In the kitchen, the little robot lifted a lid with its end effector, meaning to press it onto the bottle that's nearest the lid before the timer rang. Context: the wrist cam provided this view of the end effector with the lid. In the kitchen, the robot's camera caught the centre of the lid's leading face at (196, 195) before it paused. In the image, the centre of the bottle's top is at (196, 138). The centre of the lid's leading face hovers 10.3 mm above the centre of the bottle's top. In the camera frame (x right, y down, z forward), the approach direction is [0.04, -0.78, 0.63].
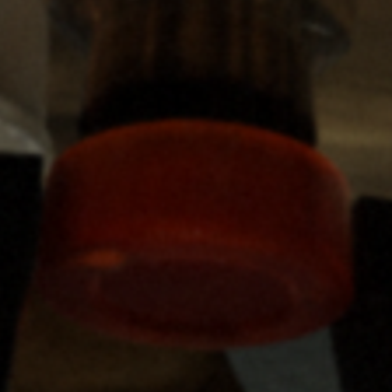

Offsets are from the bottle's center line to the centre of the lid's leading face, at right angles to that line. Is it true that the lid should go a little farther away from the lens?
Yes
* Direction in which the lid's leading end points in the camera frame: [0.04, -0.77, 0.63]
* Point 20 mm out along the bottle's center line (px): (192, 265)
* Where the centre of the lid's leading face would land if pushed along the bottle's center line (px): (198, 133)
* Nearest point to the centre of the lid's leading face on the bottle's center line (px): (194, 201)
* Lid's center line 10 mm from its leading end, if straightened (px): (194, 262)
